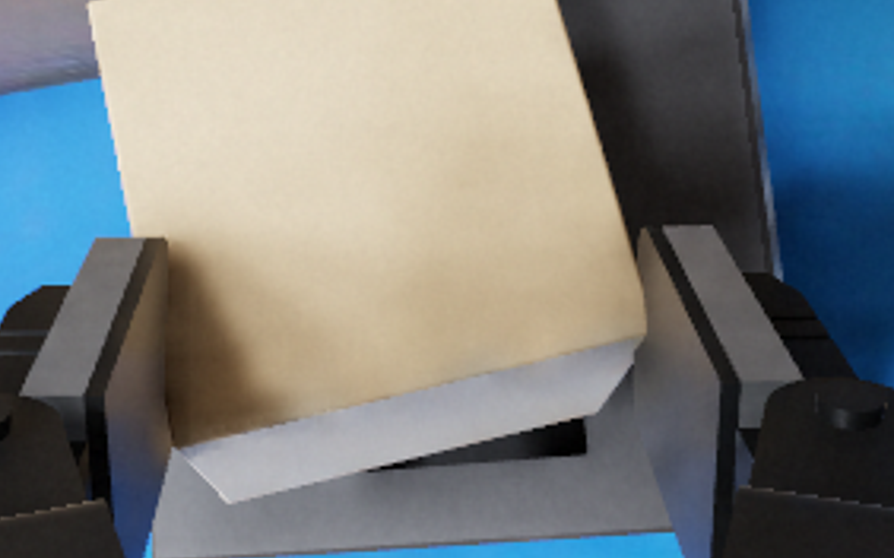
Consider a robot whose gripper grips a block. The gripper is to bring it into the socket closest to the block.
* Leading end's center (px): [371, 277]
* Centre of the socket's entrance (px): [390, 284]
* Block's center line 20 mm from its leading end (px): [367, 235]
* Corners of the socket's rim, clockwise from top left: [213, 131], [551, 84], [588, 454], [231, 482]
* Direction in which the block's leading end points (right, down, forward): [0.00, 0.33, 0.95]
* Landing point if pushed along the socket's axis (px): [392, 284]
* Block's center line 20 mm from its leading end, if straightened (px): [322, 260]
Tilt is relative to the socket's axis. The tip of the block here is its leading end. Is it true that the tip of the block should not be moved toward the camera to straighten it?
No
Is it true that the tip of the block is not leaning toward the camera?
Yes
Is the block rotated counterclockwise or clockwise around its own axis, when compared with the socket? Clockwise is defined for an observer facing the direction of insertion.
Counterclockwise
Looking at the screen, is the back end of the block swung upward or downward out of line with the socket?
upward
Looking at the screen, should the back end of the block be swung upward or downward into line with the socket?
downward
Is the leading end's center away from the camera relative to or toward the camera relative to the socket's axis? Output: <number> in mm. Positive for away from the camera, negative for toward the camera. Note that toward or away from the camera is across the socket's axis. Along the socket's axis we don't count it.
-0.2
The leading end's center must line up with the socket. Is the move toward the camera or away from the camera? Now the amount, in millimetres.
Away, 0.2 mm
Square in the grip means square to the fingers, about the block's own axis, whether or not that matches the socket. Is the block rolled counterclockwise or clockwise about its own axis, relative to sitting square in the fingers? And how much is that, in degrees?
Counterclockwise, 13°
